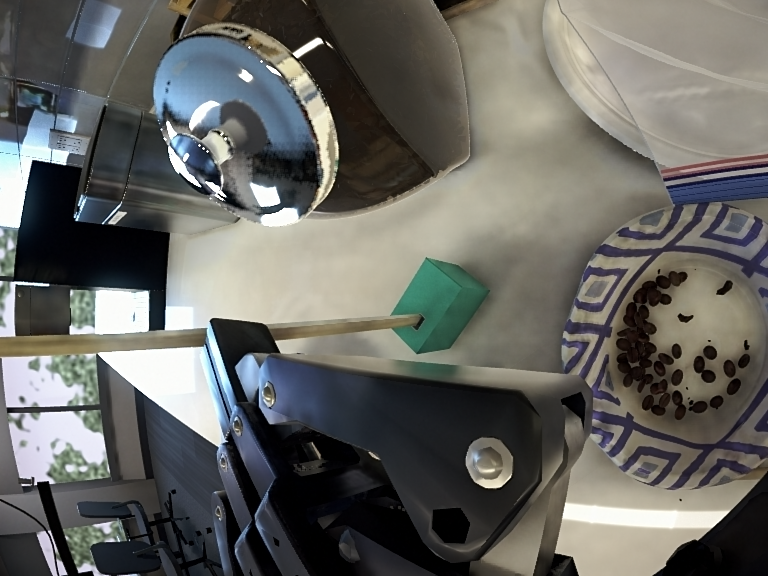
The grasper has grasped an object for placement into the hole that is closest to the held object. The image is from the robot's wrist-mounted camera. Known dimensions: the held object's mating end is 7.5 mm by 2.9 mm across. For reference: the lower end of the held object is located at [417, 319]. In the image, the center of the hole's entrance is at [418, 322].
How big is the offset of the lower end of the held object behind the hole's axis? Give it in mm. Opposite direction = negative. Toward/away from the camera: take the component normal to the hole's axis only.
-1.9
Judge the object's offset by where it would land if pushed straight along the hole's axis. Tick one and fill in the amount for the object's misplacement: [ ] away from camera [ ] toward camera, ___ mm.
Toward camera, 1.9 mm
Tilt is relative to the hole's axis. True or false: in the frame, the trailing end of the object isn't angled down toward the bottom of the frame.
False
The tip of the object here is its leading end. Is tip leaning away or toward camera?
away
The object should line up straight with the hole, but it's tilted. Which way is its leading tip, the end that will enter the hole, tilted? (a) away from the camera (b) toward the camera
a
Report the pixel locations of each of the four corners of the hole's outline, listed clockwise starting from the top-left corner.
[419, 313], [425, 318], [416, 331], [411, 325]
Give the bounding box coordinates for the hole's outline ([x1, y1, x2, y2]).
[411, 313, 425, 331]
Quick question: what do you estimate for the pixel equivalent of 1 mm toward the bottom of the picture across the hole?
1.6
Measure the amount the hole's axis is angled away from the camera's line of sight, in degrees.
33.2°
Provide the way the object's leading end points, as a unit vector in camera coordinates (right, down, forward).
[0.57, 0.02, 0.82]
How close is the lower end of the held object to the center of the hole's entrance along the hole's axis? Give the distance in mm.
4.0 mm
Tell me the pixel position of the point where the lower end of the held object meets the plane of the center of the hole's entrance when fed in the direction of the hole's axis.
[420, 319]
